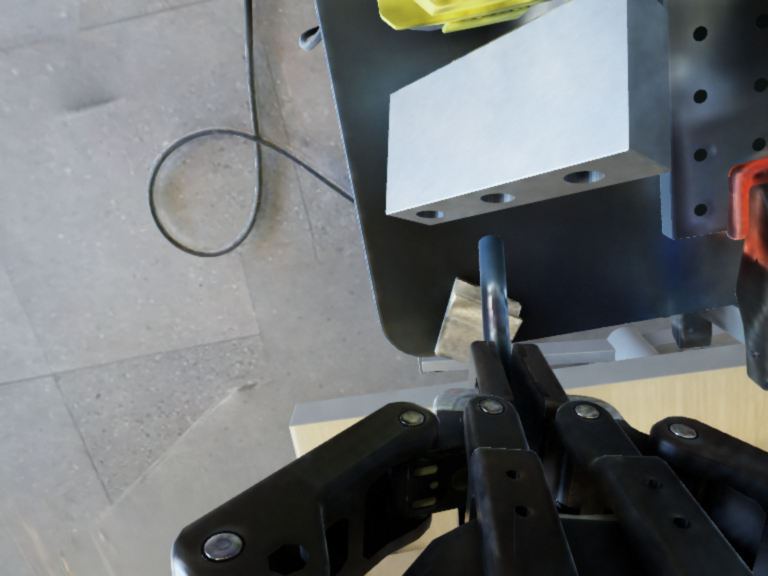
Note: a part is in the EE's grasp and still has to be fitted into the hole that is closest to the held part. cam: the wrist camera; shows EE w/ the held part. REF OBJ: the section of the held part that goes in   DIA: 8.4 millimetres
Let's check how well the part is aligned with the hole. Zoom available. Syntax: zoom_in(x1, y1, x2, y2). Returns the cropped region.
zoom_in(400, 180, 560, 340)
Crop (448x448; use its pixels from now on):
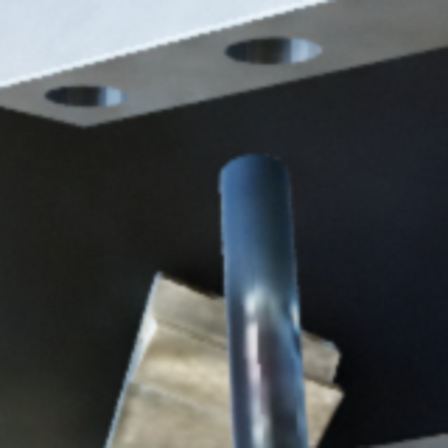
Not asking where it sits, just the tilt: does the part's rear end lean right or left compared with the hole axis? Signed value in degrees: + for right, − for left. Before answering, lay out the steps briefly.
Leading end at [254, 173]
30 mm back along its center line: [266, 384]
If it were straight, that would be at [250, 414]
The difference has a component of 15.7 px right
At about 8.61 px/mm, that's 15.7 / 8.61 = 1.8 mm
Its rear end leans asin(1.8 / 30) = 3° that way, so its leading end points left
So: +3
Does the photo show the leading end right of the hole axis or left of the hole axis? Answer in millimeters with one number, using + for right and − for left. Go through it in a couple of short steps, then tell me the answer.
Leading end at [254, 173], hole at [272, 51]
Gap along the axis ≈ 16.0 mm
Pushed straight in, it lands at [255, 47]
Its miss has a component of 16.9 px left
Scale that way ≈ 8.09 px/mm
Offset = 16.9 / 8.09 = 2.1 mm
So: -2.1
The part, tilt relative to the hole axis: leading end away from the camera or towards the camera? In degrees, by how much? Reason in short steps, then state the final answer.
If it were straight, the part would be seen about 78° from end-on
It's seen about 54° from end-on
Its rear end leans 78 - 54 = 24° towards the camera, so its leading end points away from the camera
So: 24 degrees away
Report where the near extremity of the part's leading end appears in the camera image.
[253, 152]
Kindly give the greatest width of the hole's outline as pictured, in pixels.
97
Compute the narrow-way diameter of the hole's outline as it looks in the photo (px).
26
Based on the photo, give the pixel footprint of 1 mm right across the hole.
8.1
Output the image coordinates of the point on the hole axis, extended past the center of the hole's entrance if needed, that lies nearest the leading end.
[271, 175]
